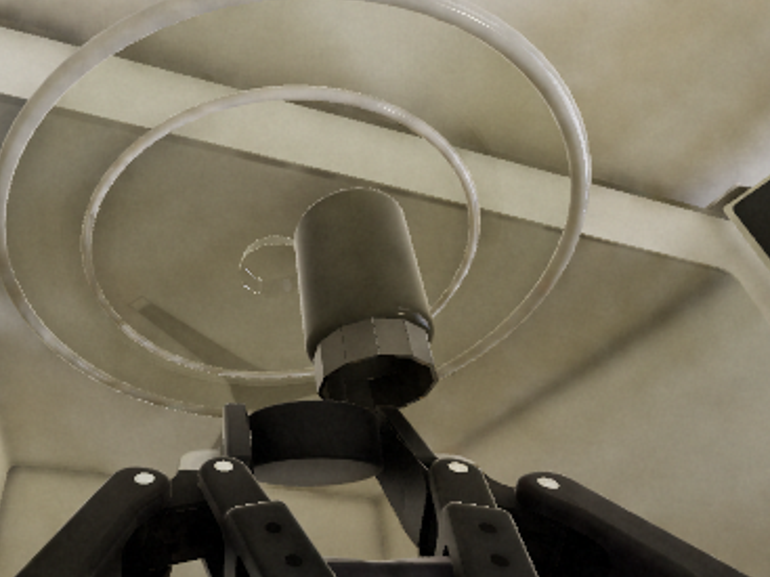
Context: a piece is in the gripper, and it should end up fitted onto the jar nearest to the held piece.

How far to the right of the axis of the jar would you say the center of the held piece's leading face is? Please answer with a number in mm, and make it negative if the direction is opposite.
-23

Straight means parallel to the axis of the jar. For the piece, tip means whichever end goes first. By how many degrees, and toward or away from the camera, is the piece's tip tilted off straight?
9 degrees, toward the camera.

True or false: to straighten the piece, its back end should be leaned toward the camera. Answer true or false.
true

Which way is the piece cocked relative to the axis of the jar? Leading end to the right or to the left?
right

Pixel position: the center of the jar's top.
[376, 387]

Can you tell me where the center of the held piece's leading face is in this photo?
[308, 421]

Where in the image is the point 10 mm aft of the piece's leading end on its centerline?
[310, 451]

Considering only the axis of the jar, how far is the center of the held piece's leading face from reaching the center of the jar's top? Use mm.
8 mm

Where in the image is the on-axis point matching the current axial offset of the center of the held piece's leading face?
[381, 409]

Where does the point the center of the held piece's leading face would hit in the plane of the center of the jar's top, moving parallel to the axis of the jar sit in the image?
[306, 398]

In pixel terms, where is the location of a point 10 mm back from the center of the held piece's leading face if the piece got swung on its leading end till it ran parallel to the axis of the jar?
[311, 449]

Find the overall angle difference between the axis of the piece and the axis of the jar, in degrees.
9°
